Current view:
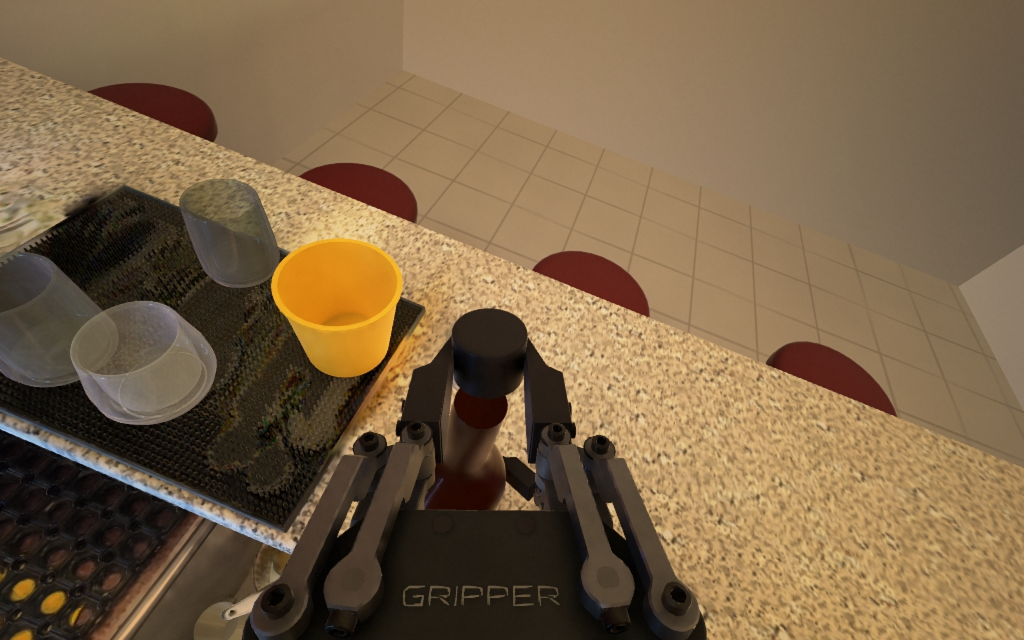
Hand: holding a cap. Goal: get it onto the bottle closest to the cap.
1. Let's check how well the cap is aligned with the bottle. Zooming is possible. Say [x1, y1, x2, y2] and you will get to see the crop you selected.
[390, 300, 580, 490]
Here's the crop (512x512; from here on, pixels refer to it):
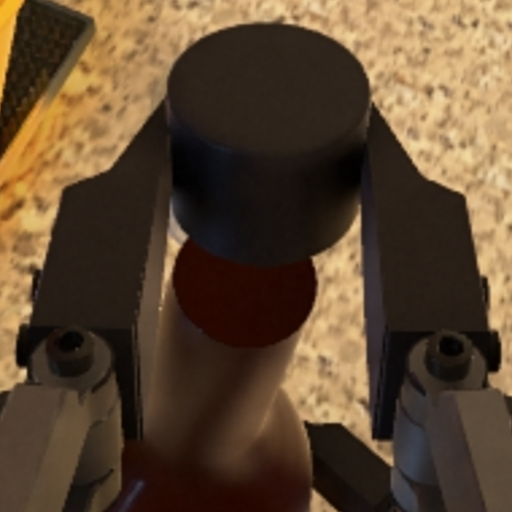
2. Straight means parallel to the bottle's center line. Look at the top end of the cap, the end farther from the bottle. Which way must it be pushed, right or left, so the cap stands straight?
Right
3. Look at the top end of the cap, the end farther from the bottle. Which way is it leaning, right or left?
Left
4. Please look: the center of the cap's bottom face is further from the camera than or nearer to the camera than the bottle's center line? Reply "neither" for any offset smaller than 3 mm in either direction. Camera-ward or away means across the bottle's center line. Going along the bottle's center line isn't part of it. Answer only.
Nearer
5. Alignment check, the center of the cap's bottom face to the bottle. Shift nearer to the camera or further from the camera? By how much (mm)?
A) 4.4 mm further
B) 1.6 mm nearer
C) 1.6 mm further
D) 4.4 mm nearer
A
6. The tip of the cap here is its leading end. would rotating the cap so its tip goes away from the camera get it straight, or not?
yes
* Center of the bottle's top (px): (246, 276)
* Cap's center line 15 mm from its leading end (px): (267, 124)
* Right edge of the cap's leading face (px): (358, 211)
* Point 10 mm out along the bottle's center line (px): (255, 252)
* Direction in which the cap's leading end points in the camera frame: [-0.06, 0.78, 0.62]
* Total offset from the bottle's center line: 4.7 mm
